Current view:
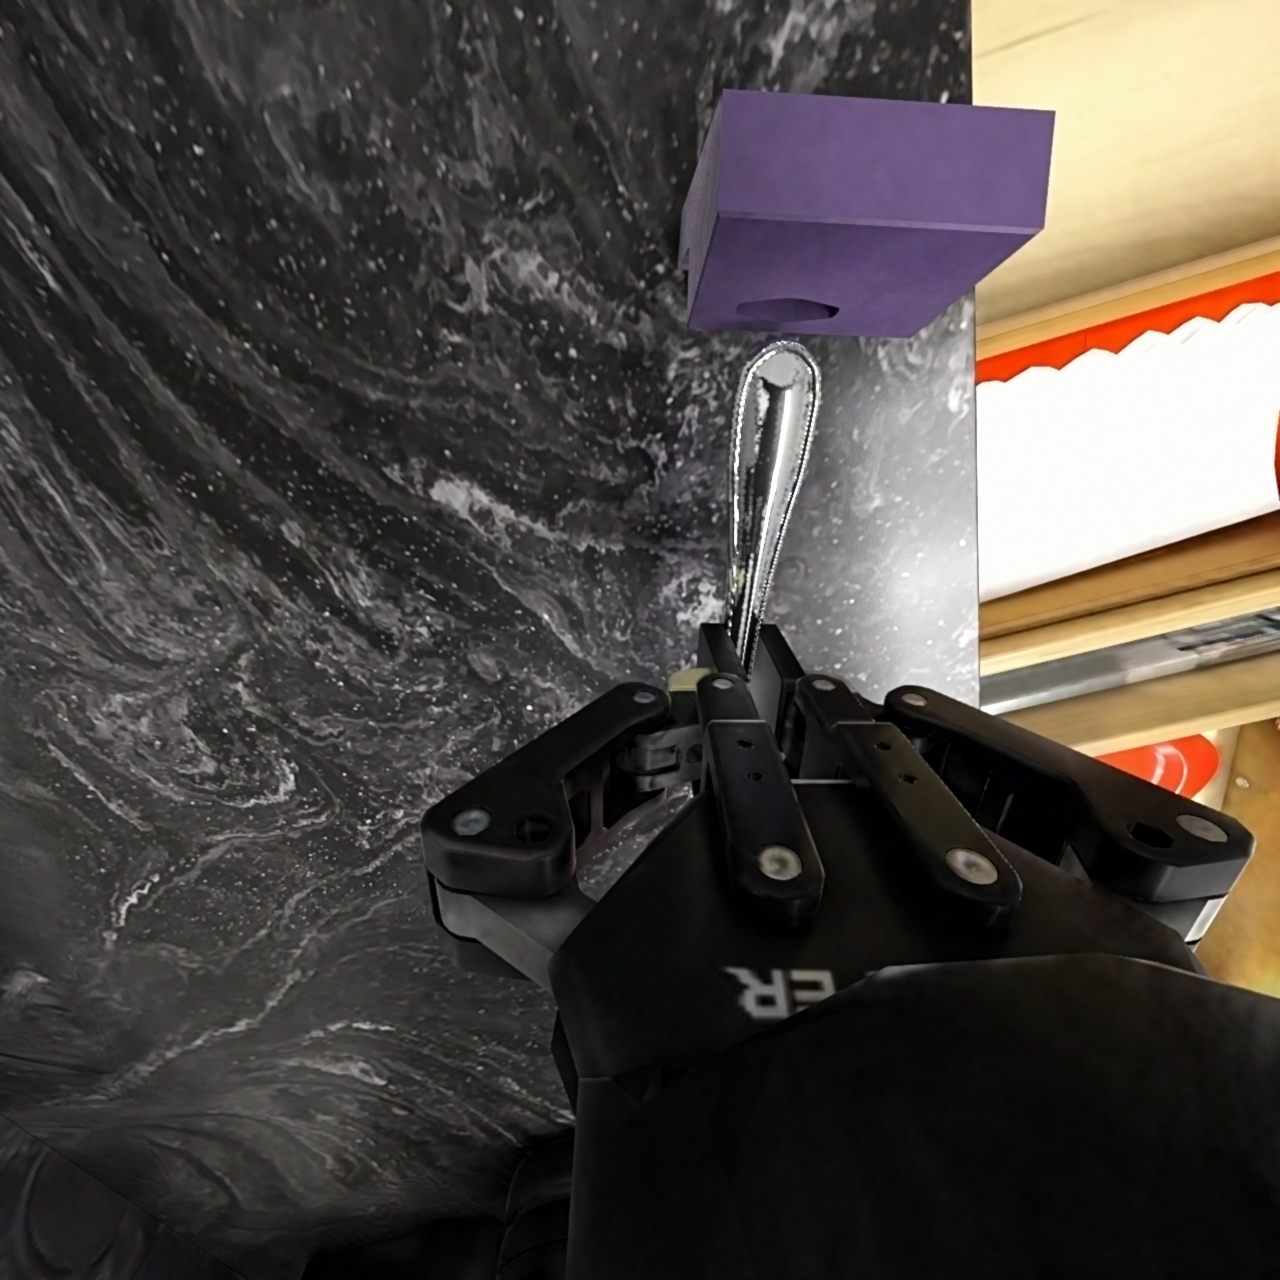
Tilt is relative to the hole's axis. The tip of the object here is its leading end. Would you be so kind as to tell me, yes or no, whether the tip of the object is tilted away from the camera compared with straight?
No
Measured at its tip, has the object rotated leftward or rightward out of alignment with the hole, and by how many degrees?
Rightward, 5°
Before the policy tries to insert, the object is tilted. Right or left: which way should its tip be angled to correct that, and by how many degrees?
Left, 5 degrees
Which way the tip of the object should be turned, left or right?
It should be turned to the left.
